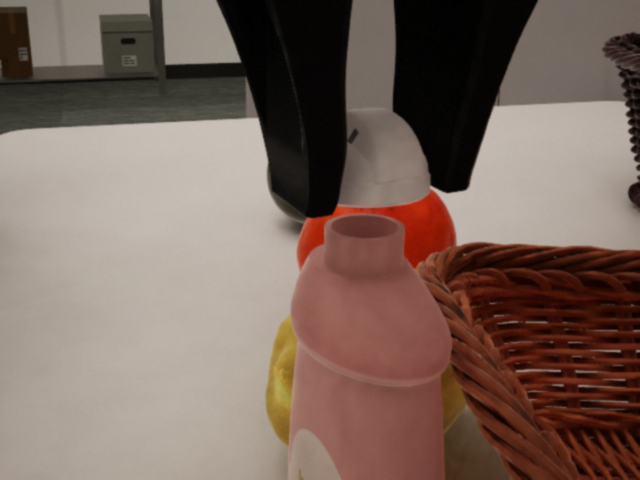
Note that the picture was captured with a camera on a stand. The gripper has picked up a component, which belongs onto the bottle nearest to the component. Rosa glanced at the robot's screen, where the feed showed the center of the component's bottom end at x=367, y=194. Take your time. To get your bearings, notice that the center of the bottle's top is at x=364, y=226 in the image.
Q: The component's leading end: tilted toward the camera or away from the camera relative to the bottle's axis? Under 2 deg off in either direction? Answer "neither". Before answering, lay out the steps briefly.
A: Leading end at x=367, y=194
10 mm back along its center line: x=367, y=151
If it were straight, that would be at x=369, y=152
The difference has a component of 1.1 px away from the camera
At about 1.15 px/mm, that's 1.1 / 1.15 = 1.0 mm
Its tail end leans asin(1.0 / 10) = 6° that way, so its leading end points toward the camera
Answer: Toward

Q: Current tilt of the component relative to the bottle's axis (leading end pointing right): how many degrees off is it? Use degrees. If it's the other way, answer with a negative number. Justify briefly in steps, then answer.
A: Leading end at x=367, y=194
10 mm back along its center line: x=367, y=151
If it were straight, that would be at x=369, y=152
The difference has a component of 1.5 px left
At about 4.45 px/mm, that's 1.5 / 4.45 = 0.3 mm
Its tail end leans asin(0.3 / 10) = 2° that way, so its leading end points right
Answer: 2

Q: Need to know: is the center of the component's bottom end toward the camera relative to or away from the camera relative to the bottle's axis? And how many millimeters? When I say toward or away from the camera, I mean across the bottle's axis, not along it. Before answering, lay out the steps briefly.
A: Leading end at x=367, y=194, bottle at x=364, y=226
Gap along the axis ≈ 9.0 mm
Pushed straight on, it lands at x=366, y=231
Its miss has a component of 5.3 px toward the camera
Scale that way ≈ 1.45 px/mm
Offset = 5.3 / 1.45 = 3.7 mm
Answer: Toward, 3.7 mm

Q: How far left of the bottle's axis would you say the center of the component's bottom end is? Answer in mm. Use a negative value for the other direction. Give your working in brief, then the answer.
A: Leading end at x=367, y=194, bottle at x=364, y=226
Gap along the axis ≈ 9.0 mm
Pushed straight on, it lands at x=366, y=231
Its miss has a component of 2.5 px right
Scale that way ≈ 4.28 px/mm
Offset = 2.5 / 4.28 = 0.6 mm
Answer: -0.6

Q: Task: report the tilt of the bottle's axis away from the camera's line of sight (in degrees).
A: 70 deg

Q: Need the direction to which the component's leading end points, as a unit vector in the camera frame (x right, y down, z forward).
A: [0.02, 0.96, 0.26]
